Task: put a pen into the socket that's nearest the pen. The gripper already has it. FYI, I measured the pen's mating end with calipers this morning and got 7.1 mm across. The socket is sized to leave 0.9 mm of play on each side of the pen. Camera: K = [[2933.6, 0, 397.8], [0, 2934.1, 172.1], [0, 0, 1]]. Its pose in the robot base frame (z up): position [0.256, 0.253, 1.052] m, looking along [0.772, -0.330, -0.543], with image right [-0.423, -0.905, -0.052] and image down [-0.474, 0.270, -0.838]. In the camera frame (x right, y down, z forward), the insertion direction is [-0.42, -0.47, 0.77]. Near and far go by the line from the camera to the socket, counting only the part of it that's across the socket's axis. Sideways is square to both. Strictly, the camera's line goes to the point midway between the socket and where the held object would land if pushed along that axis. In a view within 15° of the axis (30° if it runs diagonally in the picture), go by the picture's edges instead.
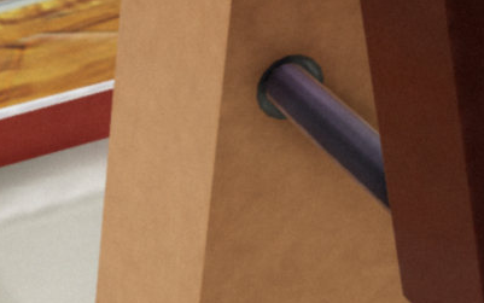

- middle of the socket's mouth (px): (290, 87)
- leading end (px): (282, 81)
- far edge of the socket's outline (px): (306, 106)
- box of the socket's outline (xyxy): [261, 59, 319, 114]
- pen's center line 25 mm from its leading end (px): (364, 155)
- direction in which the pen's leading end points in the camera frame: [-0.48, -0.43, 0.77]

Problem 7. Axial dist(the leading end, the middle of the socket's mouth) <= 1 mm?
yes
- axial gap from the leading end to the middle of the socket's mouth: 1 mm
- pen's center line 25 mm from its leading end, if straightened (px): (354, 164)
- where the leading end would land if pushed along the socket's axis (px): (280, 79)

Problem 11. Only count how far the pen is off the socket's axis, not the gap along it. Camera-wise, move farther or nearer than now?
Farther

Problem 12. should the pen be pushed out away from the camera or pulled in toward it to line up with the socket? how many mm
pushed out away from the camera, 2 mm

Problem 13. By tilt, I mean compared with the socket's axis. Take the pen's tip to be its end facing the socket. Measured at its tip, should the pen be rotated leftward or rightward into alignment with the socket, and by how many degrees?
Rightward, 4°

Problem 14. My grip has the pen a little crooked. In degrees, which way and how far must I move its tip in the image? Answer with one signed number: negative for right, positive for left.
-4°

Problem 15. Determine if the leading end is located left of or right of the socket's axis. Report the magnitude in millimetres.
0 mm

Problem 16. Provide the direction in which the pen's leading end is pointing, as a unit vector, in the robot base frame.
[1.00, 0.06, -0.03]

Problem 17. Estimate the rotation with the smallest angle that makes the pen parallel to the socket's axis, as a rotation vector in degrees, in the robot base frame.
[0, -2, -3]

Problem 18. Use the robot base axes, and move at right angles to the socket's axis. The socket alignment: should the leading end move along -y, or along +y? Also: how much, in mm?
-y, 1 mm

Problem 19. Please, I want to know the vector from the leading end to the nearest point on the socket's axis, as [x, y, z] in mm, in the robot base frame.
[0.0, -1.4, -1.8]
